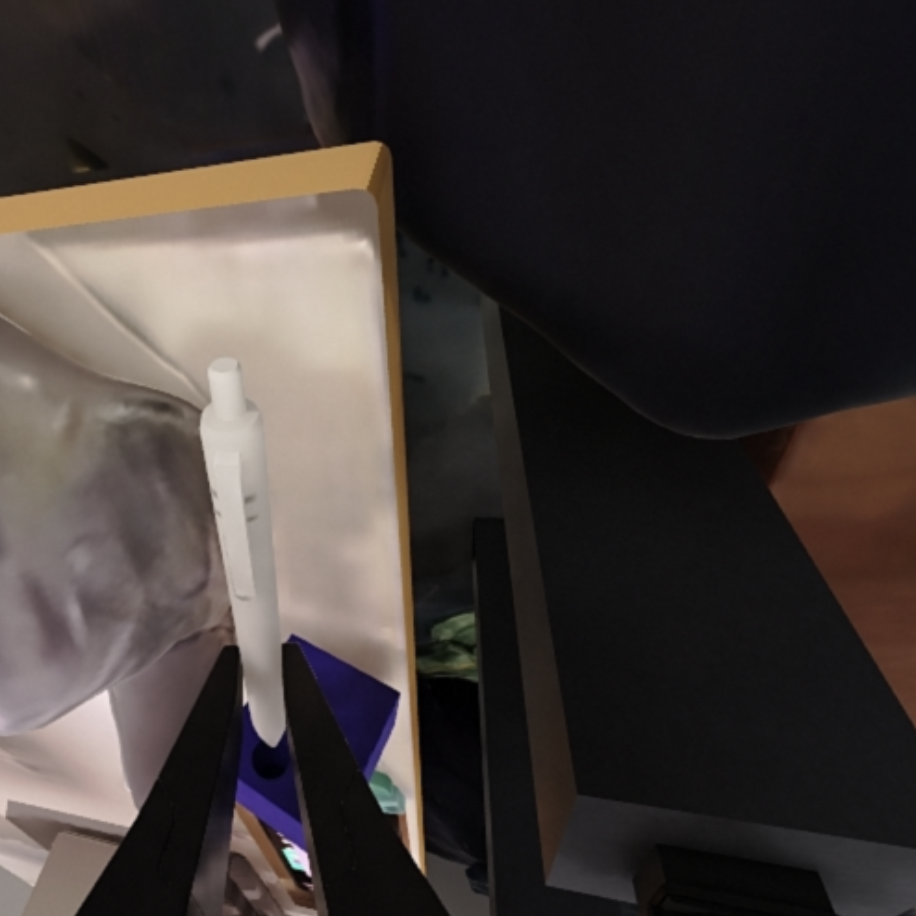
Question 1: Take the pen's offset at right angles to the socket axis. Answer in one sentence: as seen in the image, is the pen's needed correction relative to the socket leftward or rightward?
Its needed correction is leftward.
